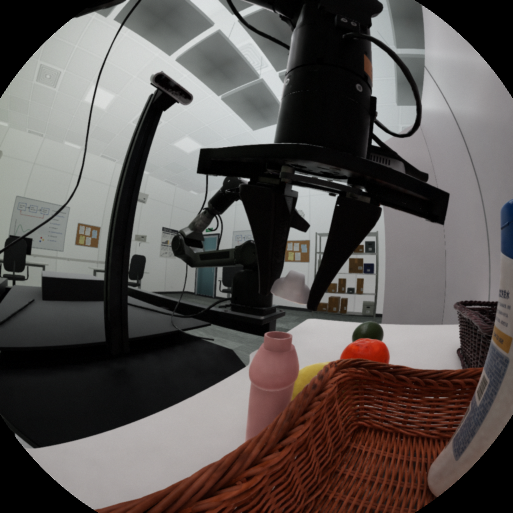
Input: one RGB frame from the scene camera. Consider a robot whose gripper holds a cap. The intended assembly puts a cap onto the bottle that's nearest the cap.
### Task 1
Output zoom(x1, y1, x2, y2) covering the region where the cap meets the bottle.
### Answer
zoom(230, 250, 330, 350)
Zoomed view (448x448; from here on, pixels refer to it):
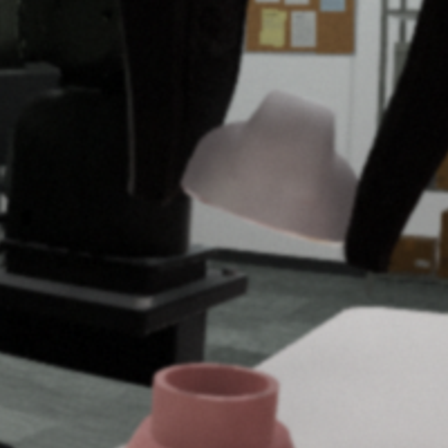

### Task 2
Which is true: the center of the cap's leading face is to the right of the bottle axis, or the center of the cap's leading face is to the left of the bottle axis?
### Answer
right

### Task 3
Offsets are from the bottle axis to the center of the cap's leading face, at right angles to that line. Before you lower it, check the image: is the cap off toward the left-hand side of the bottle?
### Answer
No

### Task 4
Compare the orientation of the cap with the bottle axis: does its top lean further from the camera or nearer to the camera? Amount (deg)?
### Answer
nearer, 1°

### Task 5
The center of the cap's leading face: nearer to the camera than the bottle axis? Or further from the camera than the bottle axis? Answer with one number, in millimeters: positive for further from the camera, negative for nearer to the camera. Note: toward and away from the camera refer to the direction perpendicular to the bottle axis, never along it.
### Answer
7

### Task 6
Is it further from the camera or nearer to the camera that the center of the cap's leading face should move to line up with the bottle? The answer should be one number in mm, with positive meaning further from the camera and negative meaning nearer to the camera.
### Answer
-7

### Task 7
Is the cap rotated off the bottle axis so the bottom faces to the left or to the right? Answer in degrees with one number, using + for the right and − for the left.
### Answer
-16
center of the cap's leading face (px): (263, 215)
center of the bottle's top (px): (216, 380)
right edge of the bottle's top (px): (280, 384)
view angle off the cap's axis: 83°
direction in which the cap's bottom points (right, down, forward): [-0.32, 0.95, -0.02]
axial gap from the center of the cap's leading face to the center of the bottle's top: 25 mm
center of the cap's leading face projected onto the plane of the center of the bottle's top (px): (252, 369)
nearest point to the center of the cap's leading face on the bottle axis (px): (228, 219)
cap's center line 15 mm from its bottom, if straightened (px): (269, 119)
